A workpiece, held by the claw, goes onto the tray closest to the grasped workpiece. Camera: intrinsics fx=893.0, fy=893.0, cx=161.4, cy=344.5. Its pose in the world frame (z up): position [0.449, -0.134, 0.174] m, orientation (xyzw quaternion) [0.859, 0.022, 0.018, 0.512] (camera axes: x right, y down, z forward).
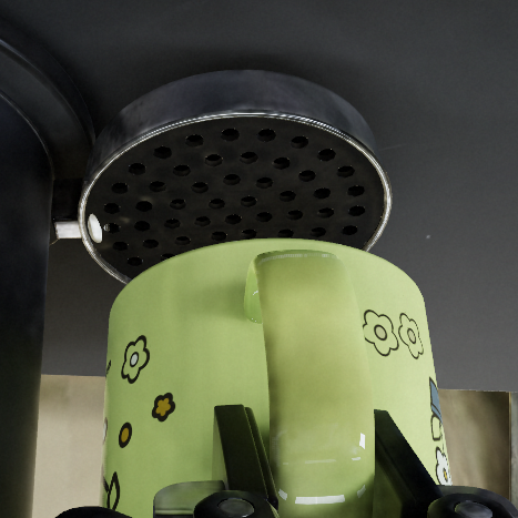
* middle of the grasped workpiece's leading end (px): (263, 320)
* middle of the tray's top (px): (220, 224)
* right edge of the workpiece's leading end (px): (422, 314)
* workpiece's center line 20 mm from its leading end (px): (266, 388)
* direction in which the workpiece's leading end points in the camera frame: [0.01, -0.90, 0.45]
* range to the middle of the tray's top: 26.1 cm
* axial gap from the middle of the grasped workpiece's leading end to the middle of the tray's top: 33.3 mm
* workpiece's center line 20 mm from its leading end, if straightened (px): (268, 387)
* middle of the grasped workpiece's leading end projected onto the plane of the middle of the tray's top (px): (256, 220)
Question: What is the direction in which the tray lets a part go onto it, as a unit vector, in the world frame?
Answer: [0.00, 0.00, -1.00]
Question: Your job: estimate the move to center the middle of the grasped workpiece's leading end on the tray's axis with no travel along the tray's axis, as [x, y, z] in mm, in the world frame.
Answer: [-10.2, -2.3, 0.0]
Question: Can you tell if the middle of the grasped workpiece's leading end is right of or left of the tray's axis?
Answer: right
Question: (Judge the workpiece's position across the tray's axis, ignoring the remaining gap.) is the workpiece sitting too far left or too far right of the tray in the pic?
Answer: too far right
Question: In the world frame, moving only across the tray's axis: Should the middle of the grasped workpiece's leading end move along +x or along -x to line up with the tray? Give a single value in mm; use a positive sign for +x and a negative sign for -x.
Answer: -10.2
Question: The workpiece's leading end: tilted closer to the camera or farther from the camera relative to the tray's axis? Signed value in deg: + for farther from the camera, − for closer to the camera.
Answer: -1.8
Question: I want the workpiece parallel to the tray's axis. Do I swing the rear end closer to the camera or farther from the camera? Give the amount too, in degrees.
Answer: 1.8° closer
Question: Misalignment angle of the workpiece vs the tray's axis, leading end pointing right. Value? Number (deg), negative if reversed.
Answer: 1.5
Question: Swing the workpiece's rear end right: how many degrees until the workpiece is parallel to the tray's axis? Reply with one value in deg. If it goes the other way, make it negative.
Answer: 1.5
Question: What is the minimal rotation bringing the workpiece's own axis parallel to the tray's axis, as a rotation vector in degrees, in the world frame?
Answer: [-2, 1, 0]
